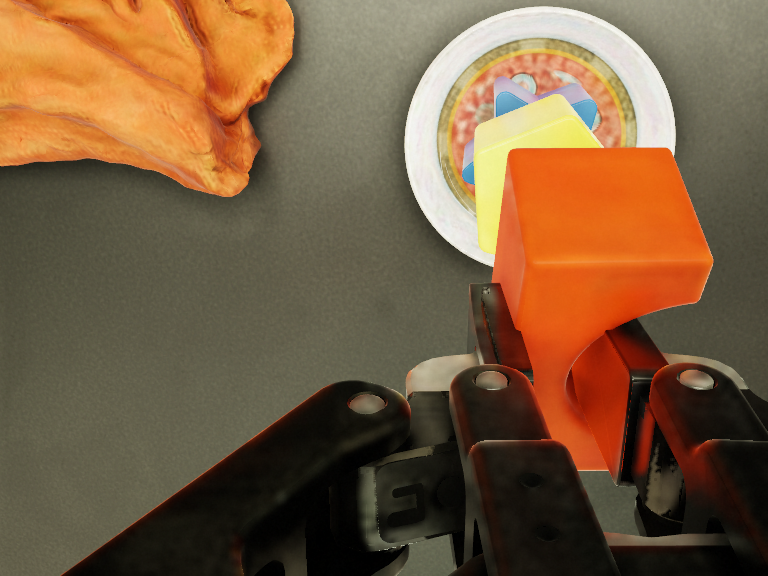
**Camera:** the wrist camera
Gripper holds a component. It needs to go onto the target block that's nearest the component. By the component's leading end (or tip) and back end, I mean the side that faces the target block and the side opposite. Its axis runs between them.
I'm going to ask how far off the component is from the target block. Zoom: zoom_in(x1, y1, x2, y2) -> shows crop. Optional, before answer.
zoom_in(308, 100, 768, 560)
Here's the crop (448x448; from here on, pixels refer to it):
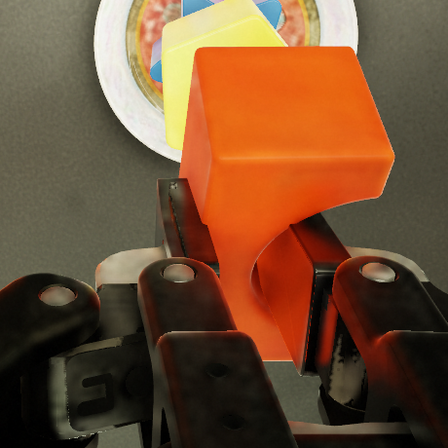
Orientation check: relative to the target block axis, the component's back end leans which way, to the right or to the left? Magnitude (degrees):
Right, 7°
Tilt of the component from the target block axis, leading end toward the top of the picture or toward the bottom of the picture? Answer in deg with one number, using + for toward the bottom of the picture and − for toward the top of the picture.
-26
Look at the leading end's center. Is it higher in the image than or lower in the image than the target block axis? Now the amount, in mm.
Lower, 3.0 mm
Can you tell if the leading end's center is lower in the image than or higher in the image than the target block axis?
Lower
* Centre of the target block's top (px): [233, 96]
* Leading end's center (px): [250, 161]
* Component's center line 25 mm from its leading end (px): [270, 255]
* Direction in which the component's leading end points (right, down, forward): [-0.01, -0.72, 0.69]
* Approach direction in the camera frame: [0.12, -0.34, 0.93]
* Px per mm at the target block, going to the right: 4.0
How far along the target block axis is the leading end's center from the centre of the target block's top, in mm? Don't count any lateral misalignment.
Can't tell exactly when looking along the axis: probably 32 to 56 mm. A look from the side would help.
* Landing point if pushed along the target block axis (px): [237, 107]
